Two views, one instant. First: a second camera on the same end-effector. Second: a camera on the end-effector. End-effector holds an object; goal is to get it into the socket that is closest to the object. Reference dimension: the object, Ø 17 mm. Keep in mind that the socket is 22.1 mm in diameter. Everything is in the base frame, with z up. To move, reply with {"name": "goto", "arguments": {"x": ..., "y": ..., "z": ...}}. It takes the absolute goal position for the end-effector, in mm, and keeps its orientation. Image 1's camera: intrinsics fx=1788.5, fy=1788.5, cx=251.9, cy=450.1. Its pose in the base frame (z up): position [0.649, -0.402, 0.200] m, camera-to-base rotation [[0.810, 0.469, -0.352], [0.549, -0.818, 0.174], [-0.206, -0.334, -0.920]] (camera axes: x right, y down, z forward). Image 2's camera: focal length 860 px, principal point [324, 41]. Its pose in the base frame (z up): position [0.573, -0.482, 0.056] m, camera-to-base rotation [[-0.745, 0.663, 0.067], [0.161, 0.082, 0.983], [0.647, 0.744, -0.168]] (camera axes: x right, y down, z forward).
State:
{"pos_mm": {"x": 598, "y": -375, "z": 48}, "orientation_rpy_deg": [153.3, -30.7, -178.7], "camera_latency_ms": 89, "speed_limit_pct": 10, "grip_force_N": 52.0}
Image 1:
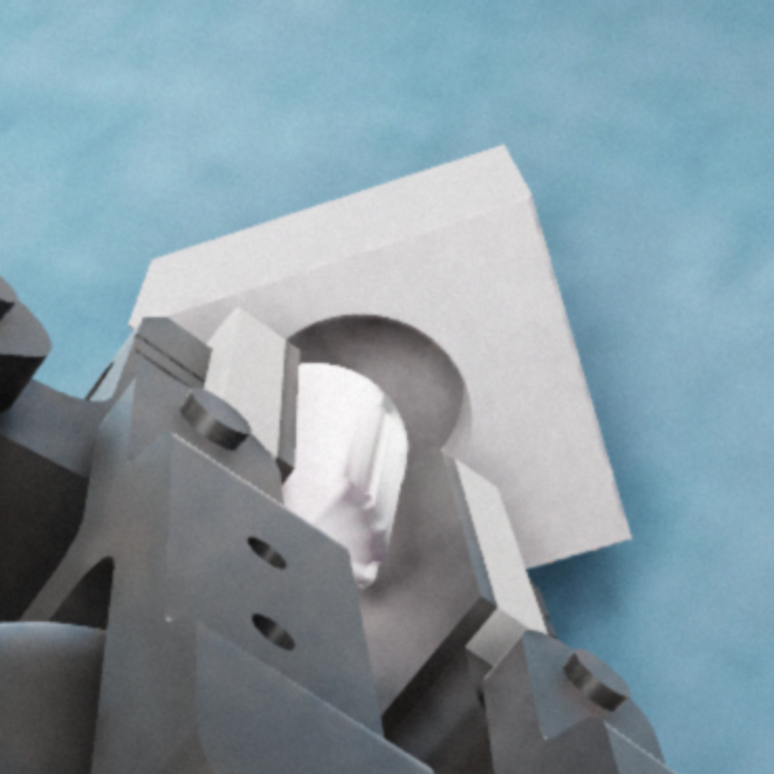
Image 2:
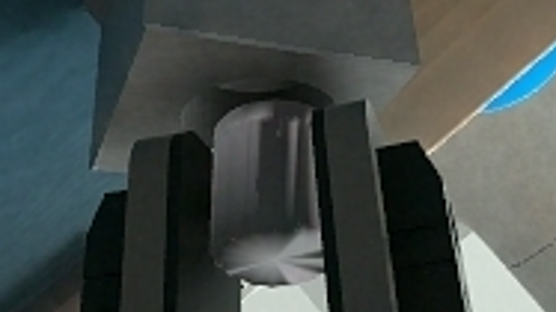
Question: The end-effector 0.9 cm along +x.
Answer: {"name": "goto", "arguments": {"x": 607, "y": -375, "z": 48}}
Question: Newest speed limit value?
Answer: 10%
